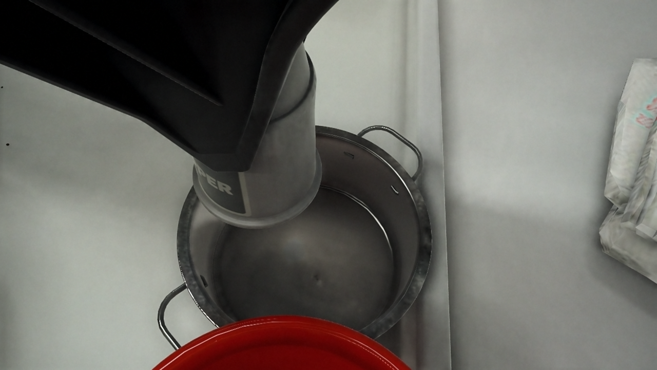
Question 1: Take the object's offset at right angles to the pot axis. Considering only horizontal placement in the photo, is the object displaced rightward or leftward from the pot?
It's displaced leftward.
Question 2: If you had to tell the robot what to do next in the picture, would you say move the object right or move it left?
I'd say move it right.
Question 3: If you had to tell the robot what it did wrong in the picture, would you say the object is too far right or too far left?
I'd say it's too far left.
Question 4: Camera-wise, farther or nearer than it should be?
Farther
